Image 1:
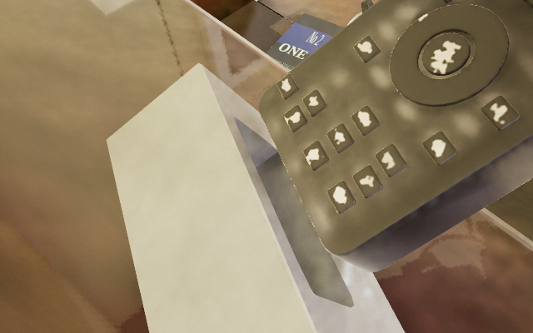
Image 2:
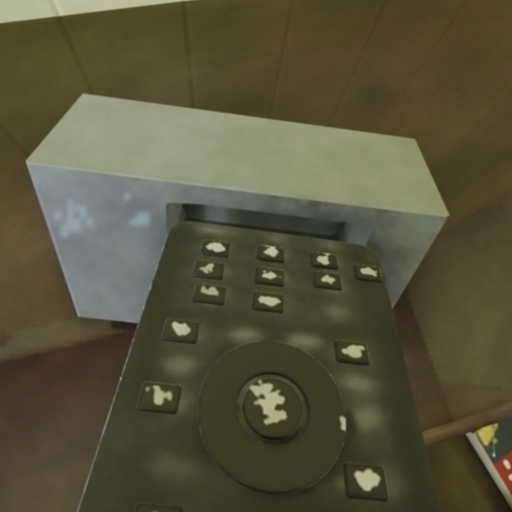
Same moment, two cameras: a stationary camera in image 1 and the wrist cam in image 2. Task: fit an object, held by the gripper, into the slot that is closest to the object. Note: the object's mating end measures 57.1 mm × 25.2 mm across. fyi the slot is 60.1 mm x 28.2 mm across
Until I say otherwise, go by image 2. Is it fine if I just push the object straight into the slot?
No. Move the object 1.8 mm to the left and 2.4 mm further from the camera. Then push it straight in.

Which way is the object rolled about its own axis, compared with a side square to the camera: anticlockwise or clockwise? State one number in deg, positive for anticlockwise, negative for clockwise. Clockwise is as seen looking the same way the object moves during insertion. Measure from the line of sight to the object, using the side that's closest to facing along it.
-7

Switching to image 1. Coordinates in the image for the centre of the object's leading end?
(306, 186)

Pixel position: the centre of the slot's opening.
(292, 208)

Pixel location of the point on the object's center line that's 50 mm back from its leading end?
(465, 74)

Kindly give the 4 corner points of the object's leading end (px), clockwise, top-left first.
(253, 104), (293, 136), (365, 276), (326, 257)

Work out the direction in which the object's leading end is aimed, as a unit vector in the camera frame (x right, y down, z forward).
[-0.77, 0.57, 0.28]

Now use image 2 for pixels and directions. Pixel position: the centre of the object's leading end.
(270, 259)

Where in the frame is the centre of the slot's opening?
(264, 246)

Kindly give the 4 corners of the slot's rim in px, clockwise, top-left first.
(165, 199), (374, 225), (347, 286), (168, 265)

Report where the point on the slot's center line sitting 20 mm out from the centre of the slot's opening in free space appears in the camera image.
(261, 299)

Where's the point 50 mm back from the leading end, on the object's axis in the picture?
(262, 443)

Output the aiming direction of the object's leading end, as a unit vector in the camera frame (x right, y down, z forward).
[0.05, -0.67, 0.74]

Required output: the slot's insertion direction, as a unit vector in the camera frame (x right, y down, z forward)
[0.05, -0.69, 0.73]

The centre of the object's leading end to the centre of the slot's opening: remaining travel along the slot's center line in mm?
7.4 mm

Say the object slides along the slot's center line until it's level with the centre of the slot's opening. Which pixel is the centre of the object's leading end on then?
(270, 241)

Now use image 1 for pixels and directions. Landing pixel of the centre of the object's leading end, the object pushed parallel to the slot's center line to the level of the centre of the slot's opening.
(285, 200)

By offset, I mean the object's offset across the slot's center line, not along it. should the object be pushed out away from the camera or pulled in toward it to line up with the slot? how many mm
pushed out away from the camera, 1.4 mm

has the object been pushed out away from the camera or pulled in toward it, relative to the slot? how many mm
pulled in toward the camera, 1.4 mm
